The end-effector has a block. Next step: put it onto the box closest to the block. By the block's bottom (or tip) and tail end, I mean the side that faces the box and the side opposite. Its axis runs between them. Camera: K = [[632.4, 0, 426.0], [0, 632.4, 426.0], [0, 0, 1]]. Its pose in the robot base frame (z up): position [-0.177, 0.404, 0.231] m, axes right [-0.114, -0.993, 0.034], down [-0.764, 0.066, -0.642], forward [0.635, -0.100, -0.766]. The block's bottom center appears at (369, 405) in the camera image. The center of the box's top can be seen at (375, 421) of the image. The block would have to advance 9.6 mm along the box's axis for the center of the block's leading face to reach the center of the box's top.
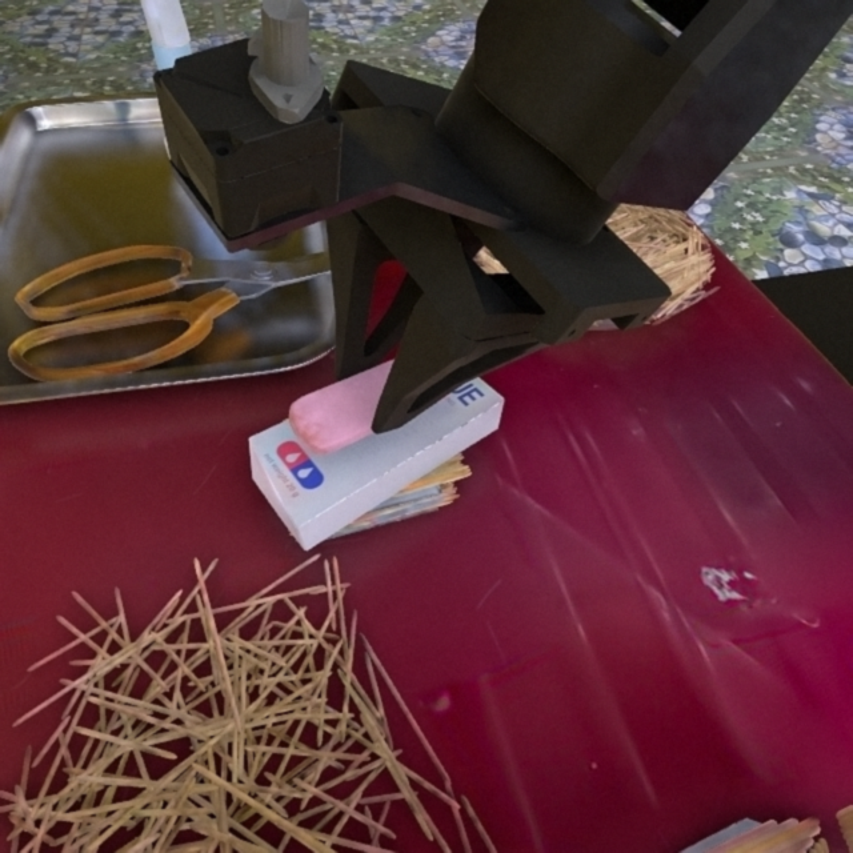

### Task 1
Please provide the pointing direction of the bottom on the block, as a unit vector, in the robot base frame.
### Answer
[0.13, 0.23, -0.96]

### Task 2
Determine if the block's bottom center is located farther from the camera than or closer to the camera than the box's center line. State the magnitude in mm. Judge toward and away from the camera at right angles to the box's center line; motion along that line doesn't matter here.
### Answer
0.6 mm farther
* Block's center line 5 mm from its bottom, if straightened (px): (368, 396)
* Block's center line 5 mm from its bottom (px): (371, 397)

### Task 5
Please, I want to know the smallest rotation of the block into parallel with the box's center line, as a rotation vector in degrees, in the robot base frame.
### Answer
[-13, 8, 0]
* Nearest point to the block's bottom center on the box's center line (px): (374, 406)

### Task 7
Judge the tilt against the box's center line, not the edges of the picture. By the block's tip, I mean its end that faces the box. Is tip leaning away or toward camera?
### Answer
away
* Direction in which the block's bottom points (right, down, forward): [-0.28, 0.53, 0.80]
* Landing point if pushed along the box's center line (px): (370, 420)

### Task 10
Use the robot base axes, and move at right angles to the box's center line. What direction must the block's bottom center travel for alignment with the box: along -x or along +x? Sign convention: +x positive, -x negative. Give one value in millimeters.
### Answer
-0.7

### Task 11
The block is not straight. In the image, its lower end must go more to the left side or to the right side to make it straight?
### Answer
right

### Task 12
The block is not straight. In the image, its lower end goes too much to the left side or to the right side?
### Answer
left

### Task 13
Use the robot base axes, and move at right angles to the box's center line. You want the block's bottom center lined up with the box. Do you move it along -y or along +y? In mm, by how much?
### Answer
2.2 mm -y
